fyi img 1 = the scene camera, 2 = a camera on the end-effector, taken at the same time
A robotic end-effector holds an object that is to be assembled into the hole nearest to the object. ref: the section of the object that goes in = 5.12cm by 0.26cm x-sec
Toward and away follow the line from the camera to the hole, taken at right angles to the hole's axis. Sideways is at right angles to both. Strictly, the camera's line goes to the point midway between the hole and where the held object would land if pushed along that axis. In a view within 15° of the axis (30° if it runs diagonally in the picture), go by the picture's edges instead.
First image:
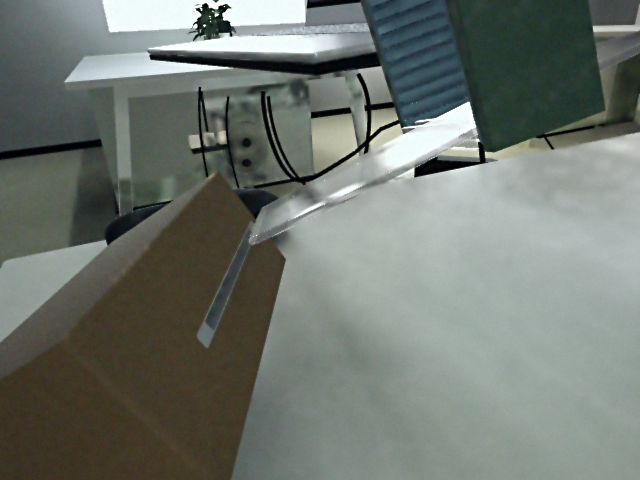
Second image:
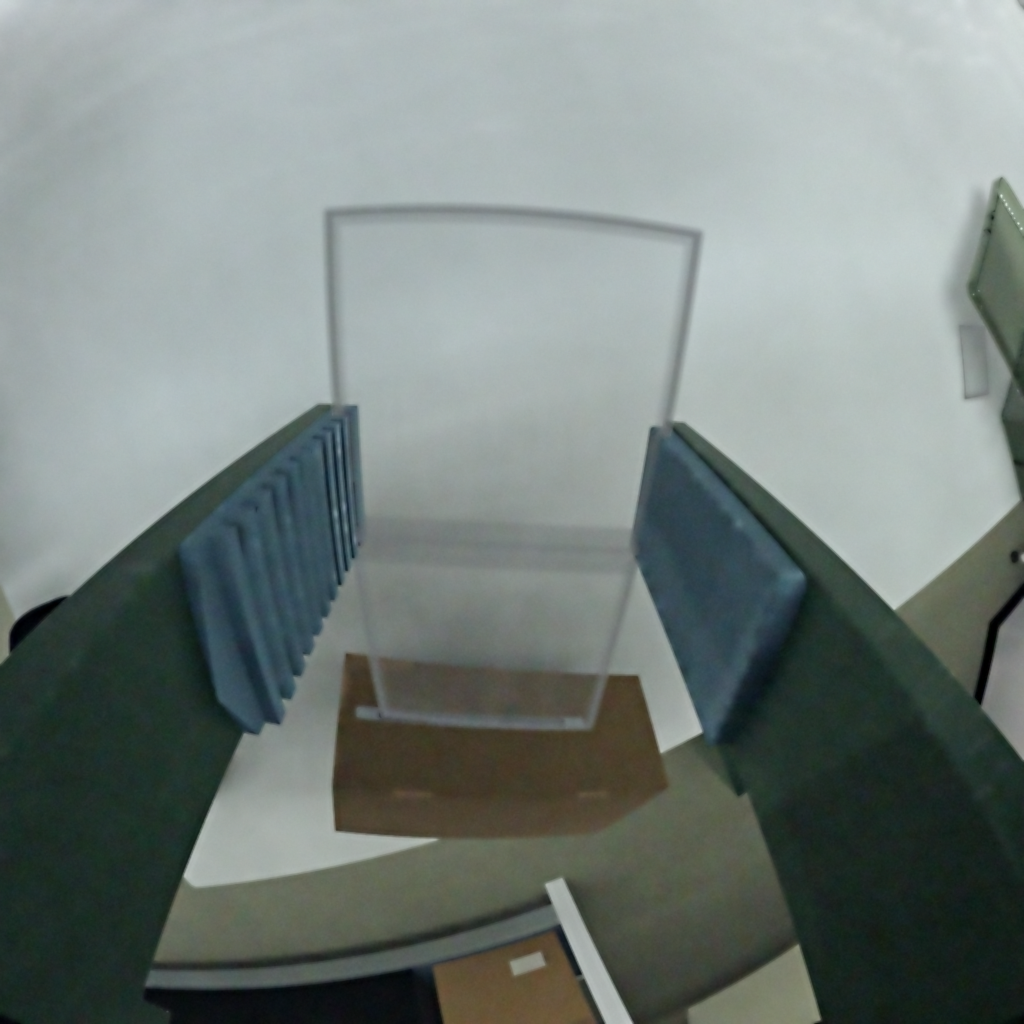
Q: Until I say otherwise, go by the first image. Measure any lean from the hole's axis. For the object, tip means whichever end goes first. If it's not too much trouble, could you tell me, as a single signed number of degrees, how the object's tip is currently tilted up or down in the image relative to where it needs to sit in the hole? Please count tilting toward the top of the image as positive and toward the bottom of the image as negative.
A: +5°

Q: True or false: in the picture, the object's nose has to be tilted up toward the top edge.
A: False

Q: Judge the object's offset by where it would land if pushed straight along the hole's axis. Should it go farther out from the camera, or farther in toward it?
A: Farther out from the camera, 1 mm.

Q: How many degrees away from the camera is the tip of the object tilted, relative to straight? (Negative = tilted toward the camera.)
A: -14°

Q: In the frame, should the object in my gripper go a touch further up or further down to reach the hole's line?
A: down

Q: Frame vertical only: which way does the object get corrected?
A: Toward the bottom
